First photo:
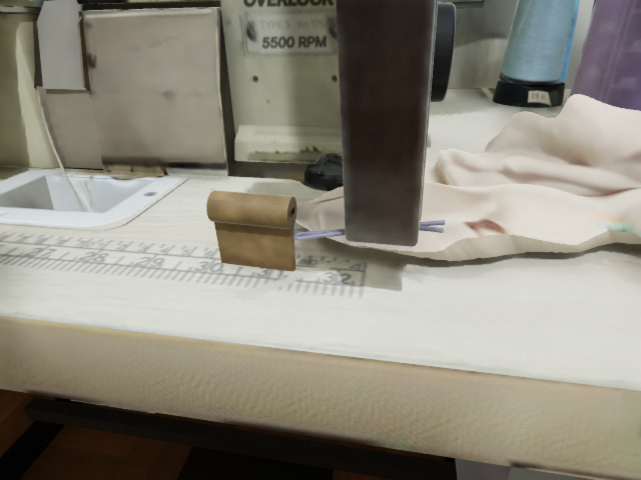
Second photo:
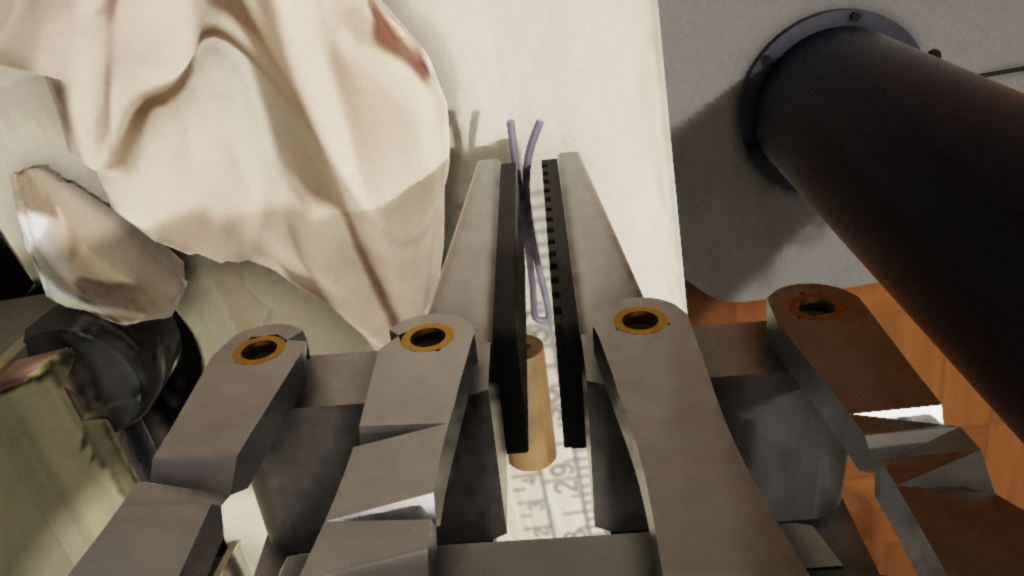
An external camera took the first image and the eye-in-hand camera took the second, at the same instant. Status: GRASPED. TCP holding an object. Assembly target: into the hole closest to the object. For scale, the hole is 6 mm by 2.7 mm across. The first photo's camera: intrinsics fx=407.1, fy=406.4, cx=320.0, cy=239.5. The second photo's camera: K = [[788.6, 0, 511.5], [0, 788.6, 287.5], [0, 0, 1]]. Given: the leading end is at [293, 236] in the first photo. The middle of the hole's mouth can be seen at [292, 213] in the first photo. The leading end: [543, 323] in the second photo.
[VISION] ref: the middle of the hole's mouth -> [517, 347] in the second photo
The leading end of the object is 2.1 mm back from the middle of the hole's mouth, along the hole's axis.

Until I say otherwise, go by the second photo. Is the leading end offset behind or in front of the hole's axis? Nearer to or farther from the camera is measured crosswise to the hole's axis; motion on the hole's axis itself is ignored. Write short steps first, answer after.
The second photo: leading end at [543, 323], hole at [517, 347]
The first photo: leading end at [293, 236], hole at [292, 213]
Let g be the gap along the axis, d the offset away from the second photo's camera, and s the offset to the right in the second photo
s ≈ 6.5 mm
In the second photo it looks 4.7 mm out along the axis: 0.86 g + 0.52 d - 0.01 s = 4.7
In the first photo it looks 8.2 mm across the axis (down is positive): 0.88 d + 0.48 s = 8.2
Solving: g = 2.1 mm, d = 5.8 mm
So: Behind

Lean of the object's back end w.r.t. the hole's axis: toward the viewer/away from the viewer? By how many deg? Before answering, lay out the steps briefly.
If it were straight, the object would be seen about 60° from end-on
It's seen about 49° from end-on
Its back end leans 60 - 49 = 11° toward the viewer, so its leading end points away from the viewer
So: Toward, 11 degrees

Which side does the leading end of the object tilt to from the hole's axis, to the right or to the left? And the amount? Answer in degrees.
Right, 1 degree
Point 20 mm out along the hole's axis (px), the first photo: [347, 217]
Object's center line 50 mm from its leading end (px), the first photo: [442, 224]
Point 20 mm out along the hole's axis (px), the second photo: [506, 266]
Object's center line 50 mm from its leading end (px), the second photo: [516, 123]
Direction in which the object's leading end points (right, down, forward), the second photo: [0.13, 0.78, 0.61]
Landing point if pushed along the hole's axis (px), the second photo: [544, 330]
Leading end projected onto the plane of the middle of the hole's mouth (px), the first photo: [287, 236]

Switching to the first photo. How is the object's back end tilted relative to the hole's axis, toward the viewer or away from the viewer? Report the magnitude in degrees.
Toward, 5 degrees
